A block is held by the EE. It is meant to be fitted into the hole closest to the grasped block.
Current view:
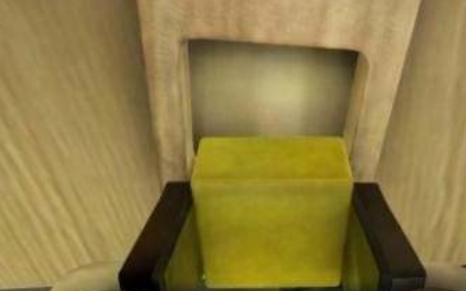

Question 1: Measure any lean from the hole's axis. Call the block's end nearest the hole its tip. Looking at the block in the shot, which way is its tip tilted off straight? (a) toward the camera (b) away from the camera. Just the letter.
b
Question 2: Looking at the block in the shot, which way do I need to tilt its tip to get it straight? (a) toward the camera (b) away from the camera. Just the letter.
a
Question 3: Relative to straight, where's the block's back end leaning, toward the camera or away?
It's leaning toward the camera.
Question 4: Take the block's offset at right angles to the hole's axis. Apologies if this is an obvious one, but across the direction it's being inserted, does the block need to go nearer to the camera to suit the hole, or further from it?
nearer
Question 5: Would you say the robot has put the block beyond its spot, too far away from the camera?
Yes
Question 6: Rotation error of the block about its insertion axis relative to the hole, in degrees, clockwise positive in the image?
-4
